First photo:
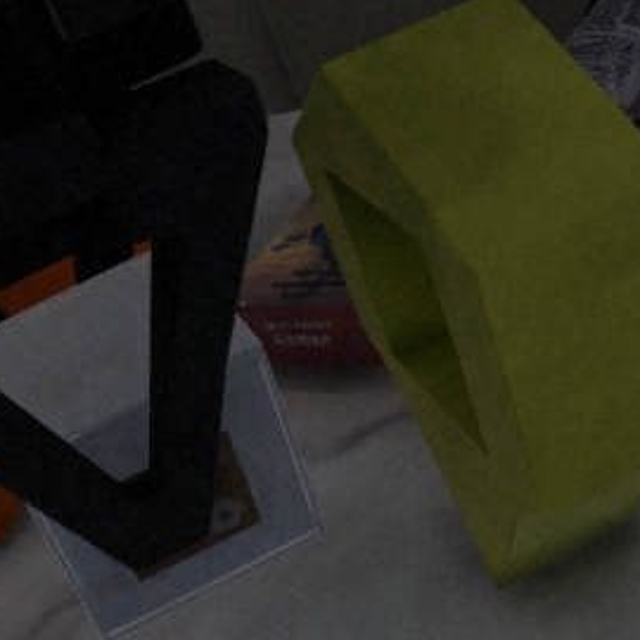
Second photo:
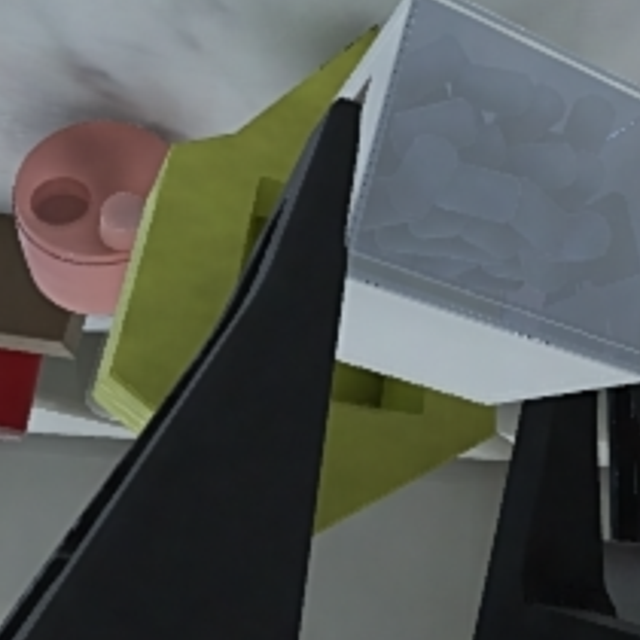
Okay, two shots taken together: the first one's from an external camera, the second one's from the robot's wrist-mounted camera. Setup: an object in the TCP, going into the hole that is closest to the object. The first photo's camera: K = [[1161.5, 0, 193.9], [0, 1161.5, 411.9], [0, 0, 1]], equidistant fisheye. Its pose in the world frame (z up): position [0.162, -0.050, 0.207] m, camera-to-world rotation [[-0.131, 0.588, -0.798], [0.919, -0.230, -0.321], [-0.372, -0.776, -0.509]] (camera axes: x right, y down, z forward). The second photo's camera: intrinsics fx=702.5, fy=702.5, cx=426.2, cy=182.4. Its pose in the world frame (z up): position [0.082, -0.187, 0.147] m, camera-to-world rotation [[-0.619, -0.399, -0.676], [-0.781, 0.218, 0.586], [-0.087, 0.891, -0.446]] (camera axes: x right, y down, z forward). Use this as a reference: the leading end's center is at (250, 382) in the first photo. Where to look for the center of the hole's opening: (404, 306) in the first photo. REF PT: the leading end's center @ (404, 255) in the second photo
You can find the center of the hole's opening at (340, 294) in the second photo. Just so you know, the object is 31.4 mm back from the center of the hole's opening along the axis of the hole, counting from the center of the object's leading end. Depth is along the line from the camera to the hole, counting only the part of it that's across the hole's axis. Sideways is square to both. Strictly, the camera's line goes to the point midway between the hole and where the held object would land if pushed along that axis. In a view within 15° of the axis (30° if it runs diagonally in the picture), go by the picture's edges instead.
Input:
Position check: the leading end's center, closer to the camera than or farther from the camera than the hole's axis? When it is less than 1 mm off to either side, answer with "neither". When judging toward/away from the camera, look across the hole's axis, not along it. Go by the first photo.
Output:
neither
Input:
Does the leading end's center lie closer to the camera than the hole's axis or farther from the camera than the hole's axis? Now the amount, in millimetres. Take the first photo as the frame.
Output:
closer, 0.2 mm
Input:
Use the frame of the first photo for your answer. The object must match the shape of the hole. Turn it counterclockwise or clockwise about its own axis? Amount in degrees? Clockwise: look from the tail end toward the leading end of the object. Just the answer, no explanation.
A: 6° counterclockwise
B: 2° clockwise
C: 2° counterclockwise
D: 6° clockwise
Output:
A
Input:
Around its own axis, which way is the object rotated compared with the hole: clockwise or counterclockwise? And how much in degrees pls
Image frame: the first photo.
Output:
clockwise, 6°
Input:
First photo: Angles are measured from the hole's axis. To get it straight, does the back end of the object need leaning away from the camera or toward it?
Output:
Away from the camera
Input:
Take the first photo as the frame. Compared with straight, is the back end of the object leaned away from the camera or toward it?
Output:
Toward the camera
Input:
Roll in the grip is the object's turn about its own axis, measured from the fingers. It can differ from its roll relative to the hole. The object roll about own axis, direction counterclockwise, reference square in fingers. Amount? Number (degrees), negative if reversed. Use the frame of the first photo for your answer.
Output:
-4
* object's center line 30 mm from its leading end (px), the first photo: (98, 456)
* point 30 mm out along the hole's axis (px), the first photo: (257, 379)
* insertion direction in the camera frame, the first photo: [0.90, -0.44, 0.02]
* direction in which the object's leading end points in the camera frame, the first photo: [0.89, -0.44, 0.09]
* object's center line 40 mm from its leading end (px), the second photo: (520, 180)
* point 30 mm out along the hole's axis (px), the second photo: (401, 257)
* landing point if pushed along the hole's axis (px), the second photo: (339, 295)
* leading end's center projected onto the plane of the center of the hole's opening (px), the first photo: (404, 305)
